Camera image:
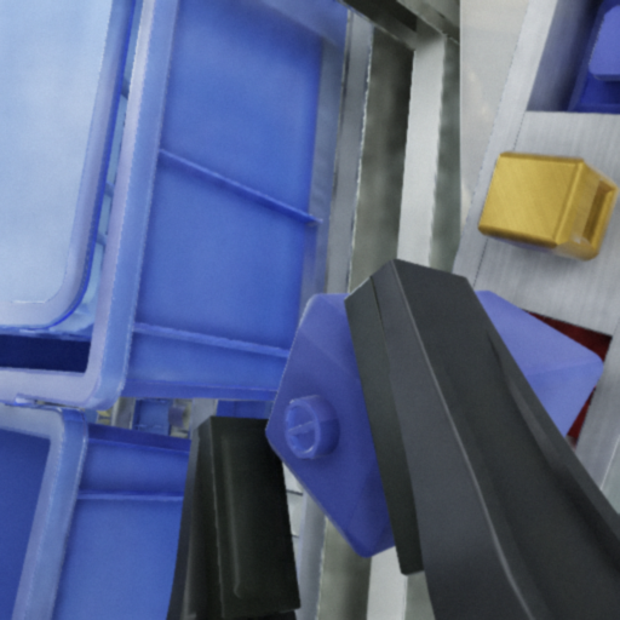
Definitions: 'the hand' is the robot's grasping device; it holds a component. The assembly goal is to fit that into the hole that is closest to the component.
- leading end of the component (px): [506, 385]
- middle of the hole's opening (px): [513, 385]
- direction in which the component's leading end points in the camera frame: [0.78, -0.04, 0.63]
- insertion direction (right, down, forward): [0.70, 0.06, 0.71]
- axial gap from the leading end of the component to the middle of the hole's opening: 10.2 mm
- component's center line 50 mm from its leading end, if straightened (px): [410, 392]

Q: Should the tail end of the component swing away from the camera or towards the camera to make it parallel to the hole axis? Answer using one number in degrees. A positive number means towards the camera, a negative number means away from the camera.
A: 7

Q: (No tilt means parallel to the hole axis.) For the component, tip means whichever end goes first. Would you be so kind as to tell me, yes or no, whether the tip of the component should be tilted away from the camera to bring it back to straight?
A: Yes

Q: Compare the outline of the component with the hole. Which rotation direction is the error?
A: Clockwise

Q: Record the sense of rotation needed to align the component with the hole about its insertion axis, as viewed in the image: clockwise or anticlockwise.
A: anticlockwise

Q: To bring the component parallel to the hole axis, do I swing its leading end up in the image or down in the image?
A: down

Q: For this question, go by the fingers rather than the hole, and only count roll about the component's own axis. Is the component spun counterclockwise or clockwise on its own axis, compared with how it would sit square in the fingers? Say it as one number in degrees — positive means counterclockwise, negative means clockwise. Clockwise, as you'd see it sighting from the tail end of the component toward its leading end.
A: 32
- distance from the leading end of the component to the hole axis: 2.8 mm
